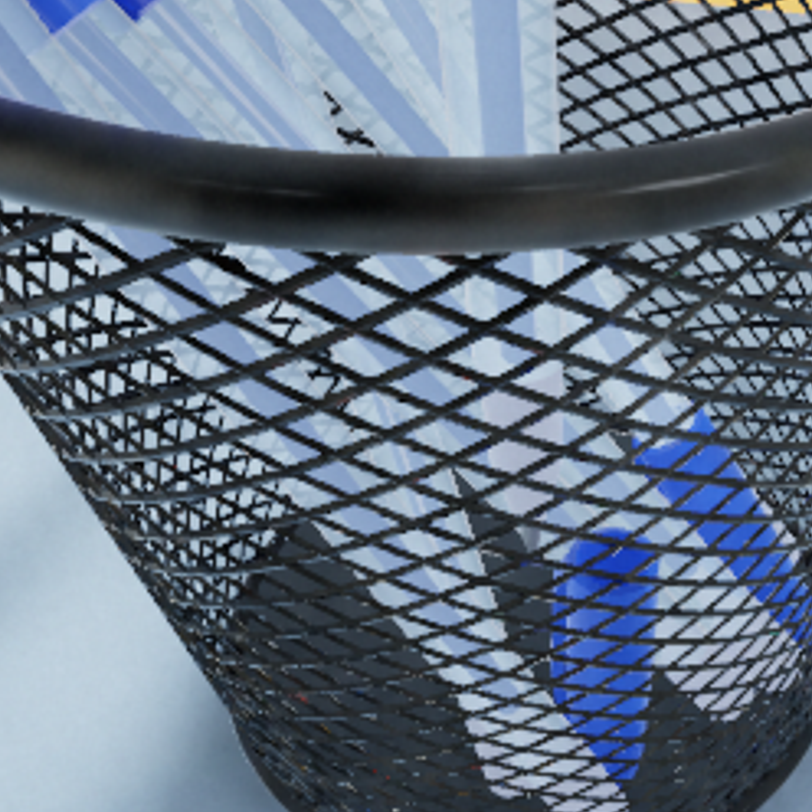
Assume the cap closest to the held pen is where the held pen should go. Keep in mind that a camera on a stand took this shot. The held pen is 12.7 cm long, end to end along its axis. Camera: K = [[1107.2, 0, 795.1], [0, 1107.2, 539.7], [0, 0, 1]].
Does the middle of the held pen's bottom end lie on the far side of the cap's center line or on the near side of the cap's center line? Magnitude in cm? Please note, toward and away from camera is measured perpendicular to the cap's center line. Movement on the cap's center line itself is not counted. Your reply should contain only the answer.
Near side, 0.1 cm
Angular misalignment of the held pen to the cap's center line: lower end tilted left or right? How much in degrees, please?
Right, 1 deg
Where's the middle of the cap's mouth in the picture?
(613, 558)
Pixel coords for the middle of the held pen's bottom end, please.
(533, 555)
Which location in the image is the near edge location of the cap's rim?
(615, 587)
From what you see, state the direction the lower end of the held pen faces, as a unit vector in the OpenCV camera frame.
[-0.13, 0.68, 0.72]
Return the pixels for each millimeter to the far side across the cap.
7.4
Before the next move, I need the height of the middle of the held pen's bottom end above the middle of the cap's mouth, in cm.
0.1 cm
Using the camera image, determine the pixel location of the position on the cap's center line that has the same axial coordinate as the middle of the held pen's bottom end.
(614, 550)
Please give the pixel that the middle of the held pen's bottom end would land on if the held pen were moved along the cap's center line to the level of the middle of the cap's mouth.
(533, 564)
